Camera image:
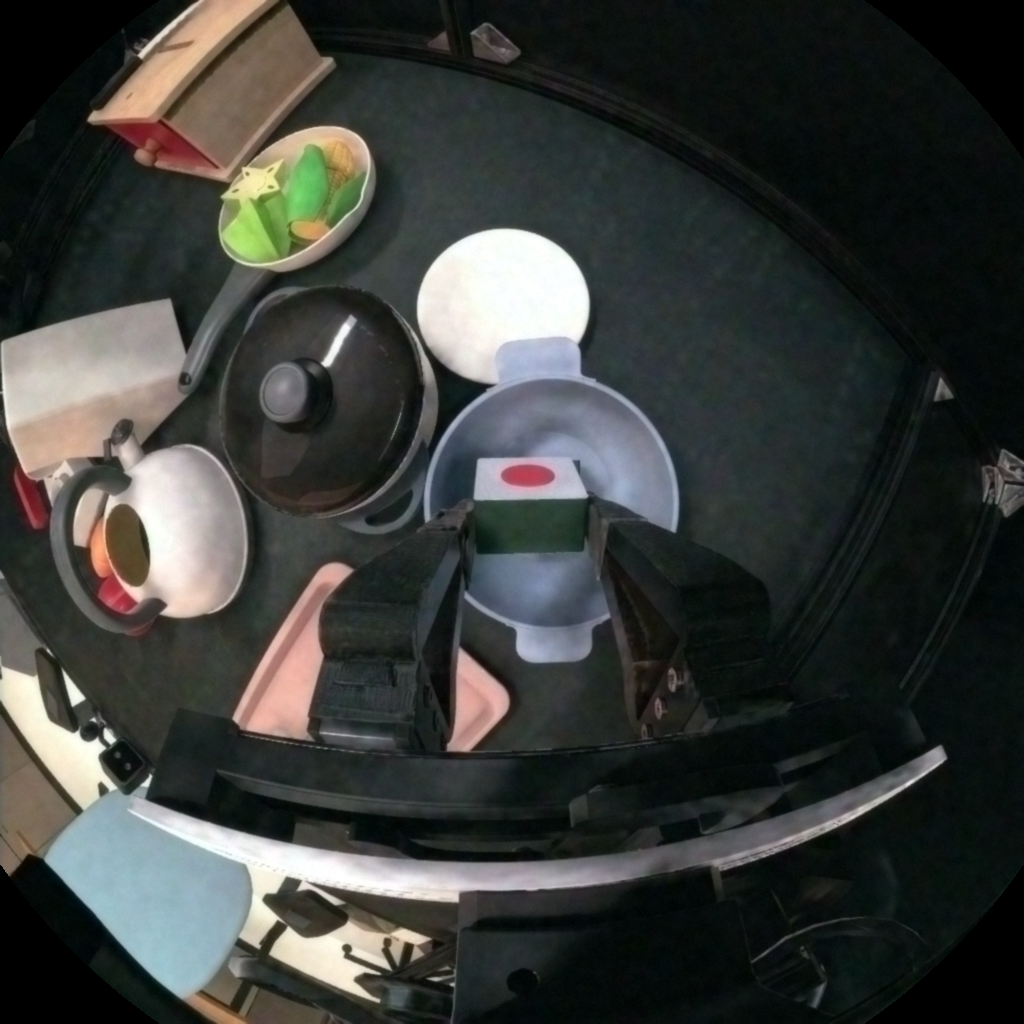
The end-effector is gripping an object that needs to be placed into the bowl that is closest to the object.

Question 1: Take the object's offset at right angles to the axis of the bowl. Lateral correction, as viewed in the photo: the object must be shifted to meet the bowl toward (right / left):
Right
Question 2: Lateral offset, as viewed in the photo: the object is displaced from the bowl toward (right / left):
Left
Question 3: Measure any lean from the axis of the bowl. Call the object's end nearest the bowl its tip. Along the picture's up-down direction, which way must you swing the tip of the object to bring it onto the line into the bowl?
Downward
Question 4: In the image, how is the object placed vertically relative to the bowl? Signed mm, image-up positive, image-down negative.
+12.5 mm
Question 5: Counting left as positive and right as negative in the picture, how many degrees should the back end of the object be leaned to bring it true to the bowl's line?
4°
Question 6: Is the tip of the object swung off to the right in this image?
No.
